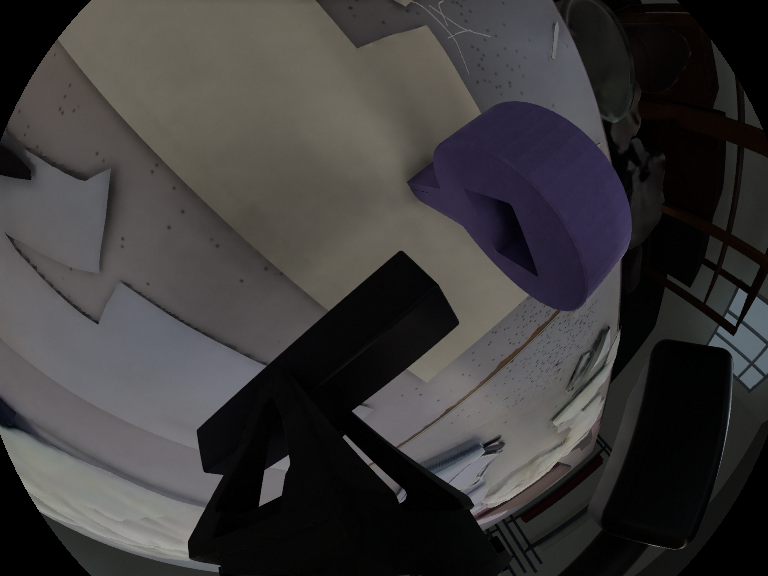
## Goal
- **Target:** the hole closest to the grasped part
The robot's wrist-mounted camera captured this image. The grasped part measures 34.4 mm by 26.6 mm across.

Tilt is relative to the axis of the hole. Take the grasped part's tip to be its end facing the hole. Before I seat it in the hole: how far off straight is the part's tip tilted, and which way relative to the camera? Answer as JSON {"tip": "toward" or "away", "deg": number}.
{"tip": "away", "deg": 3.2}
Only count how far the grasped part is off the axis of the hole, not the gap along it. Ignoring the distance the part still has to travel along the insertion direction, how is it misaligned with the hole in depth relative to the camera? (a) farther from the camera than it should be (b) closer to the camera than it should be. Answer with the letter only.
a
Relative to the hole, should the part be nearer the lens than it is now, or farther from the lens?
Nearer
